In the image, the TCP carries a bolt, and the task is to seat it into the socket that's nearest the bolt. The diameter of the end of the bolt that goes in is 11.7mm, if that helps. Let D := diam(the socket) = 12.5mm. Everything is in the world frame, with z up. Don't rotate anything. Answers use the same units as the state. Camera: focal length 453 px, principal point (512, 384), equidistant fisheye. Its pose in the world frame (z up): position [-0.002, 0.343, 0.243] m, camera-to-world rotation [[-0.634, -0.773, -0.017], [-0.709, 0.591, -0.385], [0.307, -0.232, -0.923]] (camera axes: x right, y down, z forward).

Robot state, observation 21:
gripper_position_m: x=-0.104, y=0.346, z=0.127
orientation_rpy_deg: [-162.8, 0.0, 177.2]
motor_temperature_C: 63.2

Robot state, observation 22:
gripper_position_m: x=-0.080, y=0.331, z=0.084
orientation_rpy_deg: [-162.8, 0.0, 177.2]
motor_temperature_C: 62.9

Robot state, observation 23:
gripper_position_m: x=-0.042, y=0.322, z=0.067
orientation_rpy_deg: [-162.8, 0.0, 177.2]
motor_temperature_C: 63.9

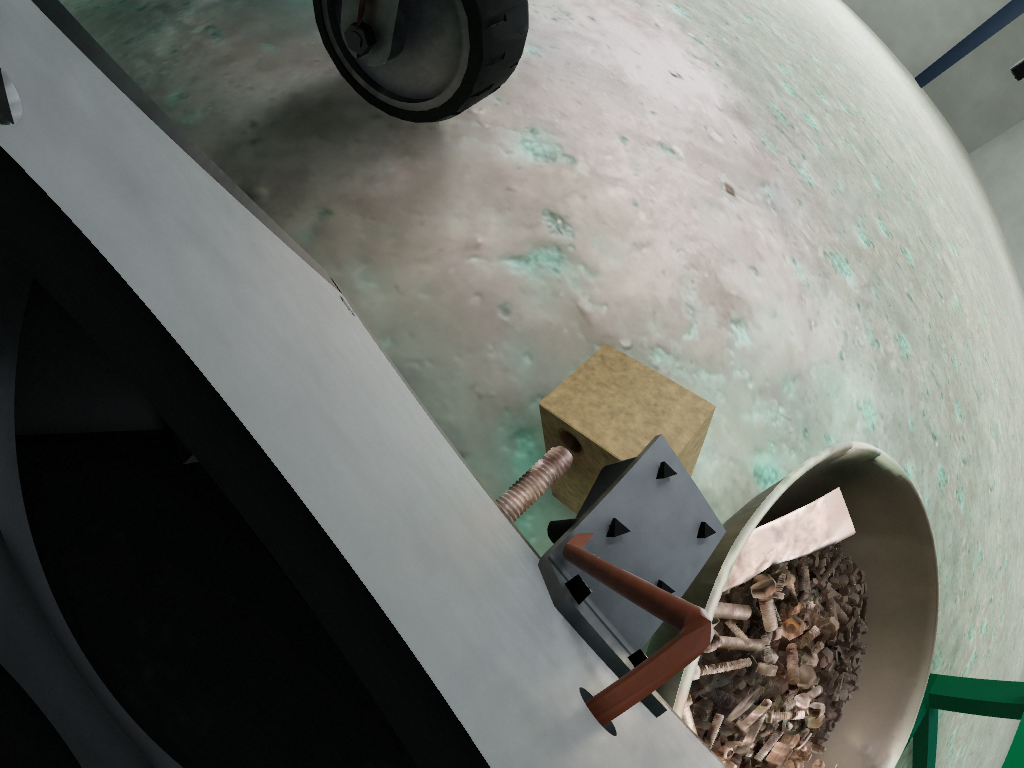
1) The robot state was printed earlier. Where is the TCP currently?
x=-0.042, y=0.322, z=0.067
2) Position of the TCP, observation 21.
x=-0.104, y=0.346, z=0.127
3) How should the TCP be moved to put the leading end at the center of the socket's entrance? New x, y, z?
x=-0.040, y=0.317, z=0.069
